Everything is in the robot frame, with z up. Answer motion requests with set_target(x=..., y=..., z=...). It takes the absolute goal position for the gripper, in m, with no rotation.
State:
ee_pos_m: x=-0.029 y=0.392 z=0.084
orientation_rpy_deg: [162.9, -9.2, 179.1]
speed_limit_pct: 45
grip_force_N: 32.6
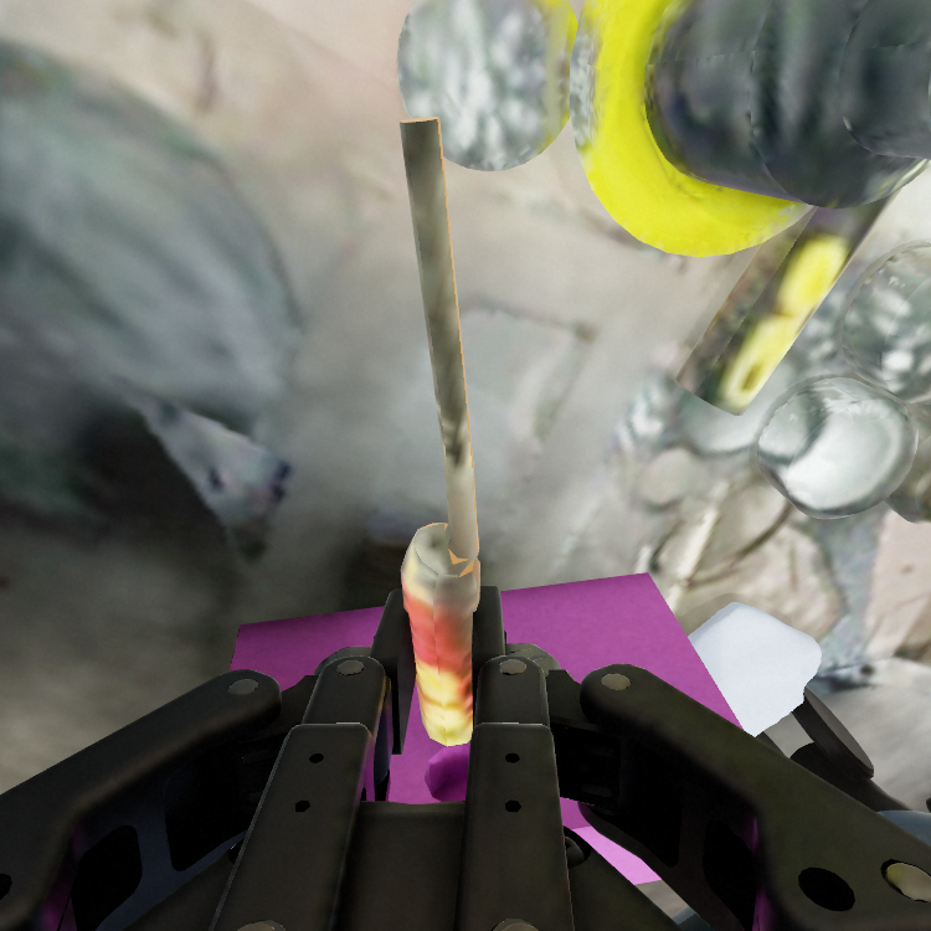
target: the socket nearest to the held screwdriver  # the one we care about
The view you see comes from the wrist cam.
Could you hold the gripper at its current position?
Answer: set_target(x=-0.029, y=0.392, z=0.084)
